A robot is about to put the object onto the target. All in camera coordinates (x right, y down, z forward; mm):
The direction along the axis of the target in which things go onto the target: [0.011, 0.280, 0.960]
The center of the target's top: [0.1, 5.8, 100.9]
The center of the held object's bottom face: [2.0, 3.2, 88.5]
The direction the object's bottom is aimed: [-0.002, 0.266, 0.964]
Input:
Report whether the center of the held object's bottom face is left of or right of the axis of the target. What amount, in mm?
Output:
1.9 mm right
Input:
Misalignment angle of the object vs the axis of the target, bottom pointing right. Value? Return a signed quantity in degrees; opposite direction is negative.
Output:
-1
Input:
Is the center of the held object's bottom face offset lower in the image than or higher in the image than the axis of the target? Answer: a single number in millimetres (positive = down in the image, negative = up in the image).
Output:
0.9
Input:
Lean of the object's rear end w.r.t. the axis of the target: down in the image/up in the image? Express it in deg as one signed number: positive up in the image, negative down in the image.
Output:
-1
